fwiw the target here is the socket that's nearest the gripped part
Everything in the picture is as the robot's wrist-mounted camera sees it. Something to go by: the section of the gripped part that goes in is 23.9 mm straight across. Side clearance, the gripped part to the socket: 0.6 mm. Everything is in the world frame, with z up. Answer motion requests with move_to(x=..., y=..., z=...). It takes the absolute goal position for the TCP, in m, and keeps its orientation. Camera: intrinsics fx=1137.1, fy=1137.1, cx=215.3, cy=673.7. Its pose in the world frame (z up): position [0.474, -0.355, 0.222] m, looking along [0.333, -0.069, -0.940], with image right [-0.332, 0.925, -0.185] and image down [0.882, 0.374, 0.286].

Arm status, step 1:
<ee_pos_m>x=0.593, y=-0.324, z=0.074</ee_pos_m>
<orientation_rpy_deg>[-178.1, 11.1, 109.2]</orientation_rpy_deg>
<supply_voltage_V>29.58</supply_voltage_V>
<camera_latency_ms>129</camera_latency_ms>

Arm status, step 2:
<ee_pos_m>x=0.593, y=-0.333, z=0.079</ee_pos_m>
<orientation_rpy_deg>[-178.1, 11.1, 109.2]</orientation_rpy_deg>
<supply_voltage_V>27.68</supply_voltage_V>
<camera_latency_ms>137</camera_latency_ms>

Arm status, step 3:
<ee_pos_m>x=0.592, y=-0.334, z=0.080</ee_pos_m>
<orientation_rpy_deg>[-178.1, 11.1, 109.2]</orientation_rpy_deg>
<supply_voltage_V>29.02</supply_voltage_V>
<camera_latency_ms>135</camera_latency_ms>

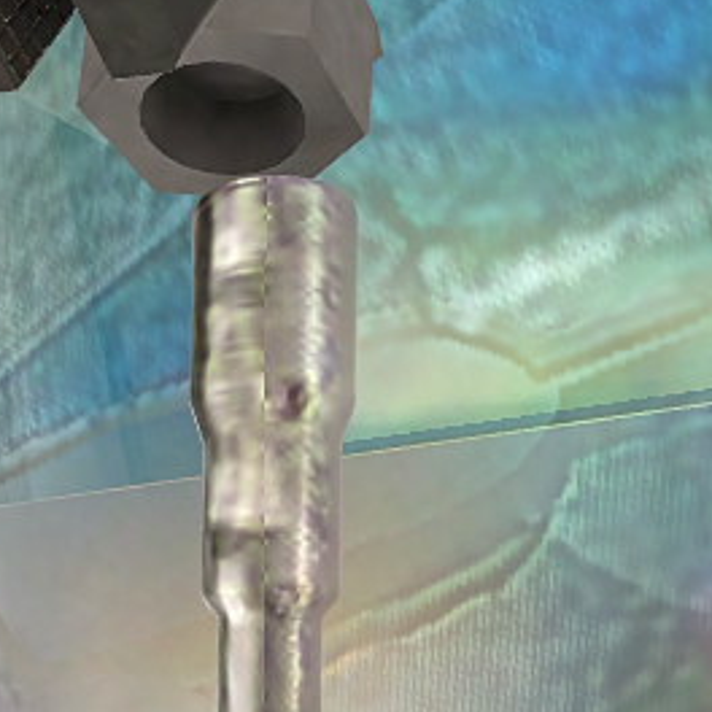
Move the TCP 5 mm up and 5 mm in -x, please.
move_to(x=0.587, y=-0.334, z=0.085)
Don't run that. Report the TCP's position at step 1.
x=0.593, y=-0.324, z=0.074
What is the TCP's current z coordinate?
0.080
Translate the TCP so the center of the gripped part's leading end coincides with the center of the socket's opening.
move_to(x=0.582, y=-0.347, z=0.072)
